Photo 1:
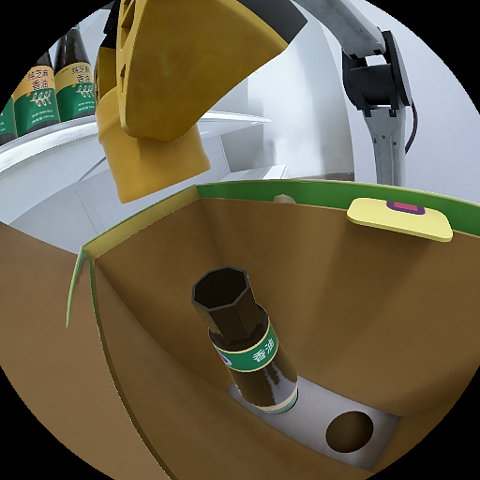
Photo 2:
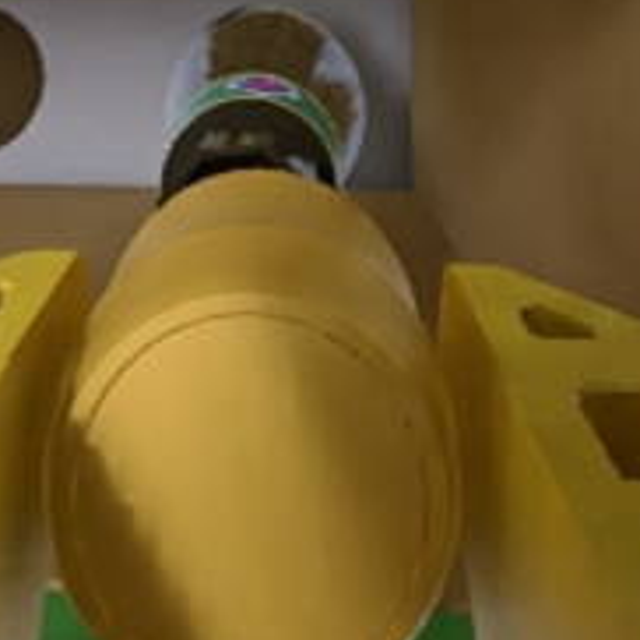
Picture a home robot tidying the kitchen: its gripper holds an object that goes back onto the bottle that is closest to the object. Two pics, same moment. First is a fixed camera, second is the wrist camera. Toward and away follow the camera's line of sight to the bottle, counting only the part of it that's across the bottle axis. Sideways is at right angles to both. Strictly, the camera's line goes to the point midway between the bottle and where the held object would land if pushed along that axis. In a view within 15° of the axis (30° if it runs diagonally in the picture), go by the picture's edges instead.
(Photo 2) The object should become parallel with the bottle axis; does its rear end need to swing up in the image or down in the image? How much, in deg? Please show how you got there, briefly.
Leading end at (260, 326)
30 mm back along its center line: (250, 473)
If it were straight, that would be at (247, 464)
The difference has a component of 9.2 px down in the image
At about 13.81 px/mm, that's 9.2 / 13.81 = 0.7 mm
Its rear end leans asin(0.7 / 30) = 1° that way, so its leading end points up in the image
Final answer: Up, 1°

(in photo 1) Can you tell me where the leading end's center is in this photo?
(165, 182)

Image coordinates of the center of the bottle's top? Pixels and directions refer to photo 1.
(219, 286)

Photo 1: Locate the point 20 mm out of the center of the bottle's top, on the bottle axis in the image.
(203, 249)

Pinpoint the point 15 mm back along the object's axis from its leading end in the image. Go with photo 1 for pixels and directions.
(152, 143)

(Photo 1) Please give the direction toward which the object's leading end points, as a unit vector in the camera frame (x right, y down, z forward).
[0.24, 0.85, 0.48]

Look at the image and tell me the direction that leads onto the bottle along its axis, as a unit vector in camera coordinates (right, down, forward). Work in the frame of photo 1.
[0.25, 0.83, 0.49]

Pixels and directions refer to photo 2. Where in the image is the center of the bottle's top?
(240, 230)

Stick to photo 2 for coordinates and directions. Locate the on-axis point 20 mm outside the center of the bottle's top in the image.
(232, 266)

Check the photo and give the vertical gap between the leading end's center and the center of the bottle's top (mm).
48.0 mm

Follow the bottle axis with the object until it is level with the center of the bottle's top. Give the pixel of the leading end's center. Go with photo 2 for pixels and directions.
(270, 219)

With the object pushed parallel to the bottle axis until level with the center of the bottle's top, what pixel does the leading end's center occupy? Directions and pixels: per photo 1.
(209, 284)
